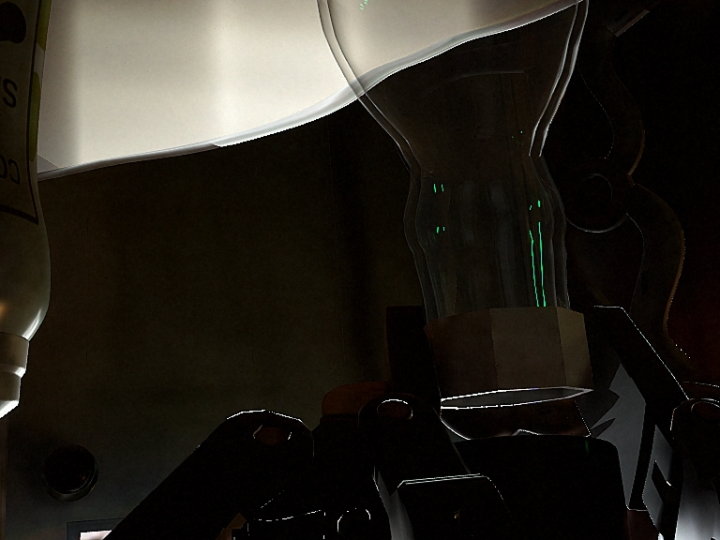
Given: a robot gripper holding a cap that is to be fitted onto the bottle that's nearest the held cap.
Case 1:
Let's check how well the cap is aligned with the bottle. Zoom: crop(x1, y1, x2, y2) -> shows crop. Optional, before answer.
crop(380, 200, 720, 540)
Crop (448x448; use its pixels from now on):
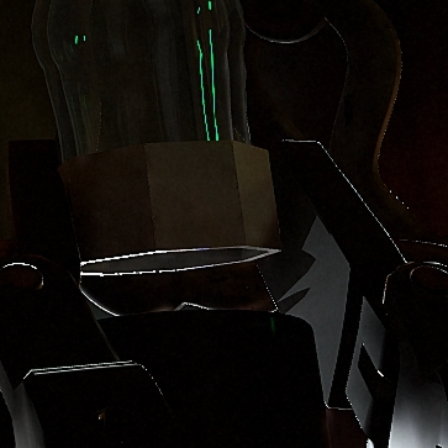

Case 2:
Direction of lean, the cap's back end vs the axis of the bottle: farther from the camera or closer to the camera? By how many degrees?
7° closer

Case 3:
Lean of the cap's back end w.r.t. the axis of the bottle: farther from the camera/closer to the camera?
Closer

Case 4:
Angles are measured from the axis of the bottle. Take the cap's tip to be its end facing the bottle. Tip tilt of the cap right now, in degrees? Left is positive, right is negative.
-2°

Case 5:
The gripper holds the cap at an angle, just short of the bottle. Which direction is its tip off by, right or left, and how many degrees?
Right, 2 degrees

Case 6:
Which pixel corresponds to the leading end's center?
[179, 331]

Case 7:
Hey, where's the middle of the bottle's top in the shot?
[168, 261]

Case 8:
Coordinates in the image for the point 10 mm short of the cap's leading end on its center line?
[185, 408]

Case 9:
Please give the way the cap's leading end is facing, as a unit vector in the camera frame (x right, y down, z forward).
[-0.02, -0.93, 0.37]

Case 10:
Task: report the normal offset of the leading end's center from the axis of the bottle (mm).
0.8
